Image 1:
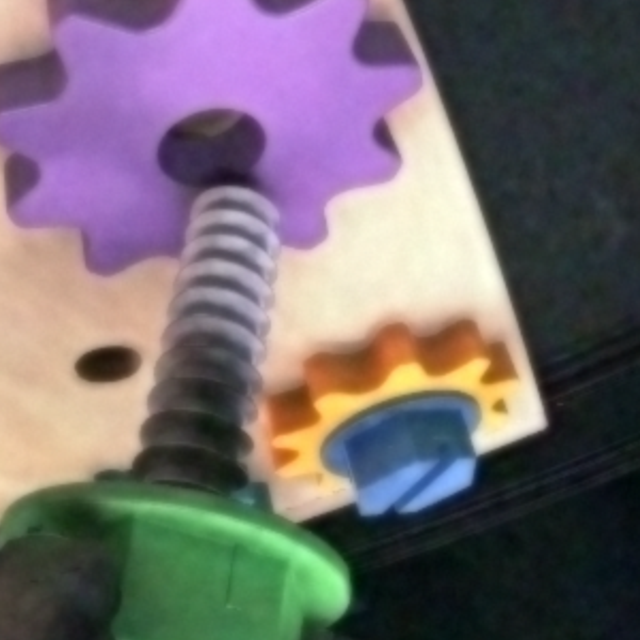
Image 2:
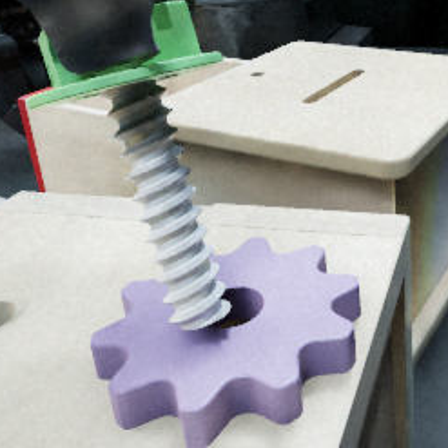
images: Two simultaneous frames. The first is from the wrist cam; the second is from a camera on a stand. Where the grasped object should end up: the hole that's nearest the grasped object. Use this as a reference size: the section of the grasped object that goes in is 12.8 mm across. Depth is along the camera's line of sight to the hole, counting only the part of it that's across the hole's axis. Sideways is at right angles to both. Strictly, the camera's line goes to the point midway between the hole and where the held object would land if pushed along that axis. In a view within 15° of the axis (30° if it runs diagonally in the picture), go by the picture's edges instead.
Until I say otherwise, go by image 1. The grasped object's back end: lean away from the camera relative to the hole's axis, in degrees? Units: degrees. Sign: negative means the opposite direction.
-8

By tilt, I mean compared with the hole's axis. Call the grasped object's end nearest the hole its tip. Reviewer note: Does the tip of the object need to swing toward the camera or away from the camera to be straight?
The tip needs to swing 8° toward the camera.

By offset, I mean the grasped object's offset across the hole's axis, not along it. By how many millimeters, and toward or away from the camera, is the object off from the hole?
8 mm away from the camera.

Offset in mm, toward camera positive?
-8 mm

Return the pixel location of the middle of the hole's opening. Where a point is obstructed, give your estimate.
[212, 150]

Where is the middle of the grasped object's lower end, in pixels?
[235, 214]

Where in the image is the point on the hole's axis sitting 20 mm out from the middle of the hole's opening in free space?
[247, 282]

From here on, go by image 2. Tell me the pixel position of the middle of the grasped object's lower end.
[204, 317]

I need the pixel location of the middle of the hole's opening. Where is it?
[231, 306]

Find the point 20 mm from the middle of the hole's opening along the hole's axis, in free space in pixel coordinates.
[219, 222]

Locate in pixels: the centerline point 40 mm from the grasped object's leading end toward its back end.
[144, 119]

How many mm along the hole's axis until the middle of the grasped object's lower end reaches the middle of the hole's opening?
4 mm

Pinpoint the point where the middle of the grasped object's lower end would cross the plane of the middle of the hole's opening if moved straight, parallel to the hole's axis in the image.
[206, 333]

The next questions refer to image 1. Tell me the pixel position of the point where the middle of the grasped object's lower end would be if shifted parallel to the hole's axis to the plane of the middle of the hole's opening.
[229, 192]
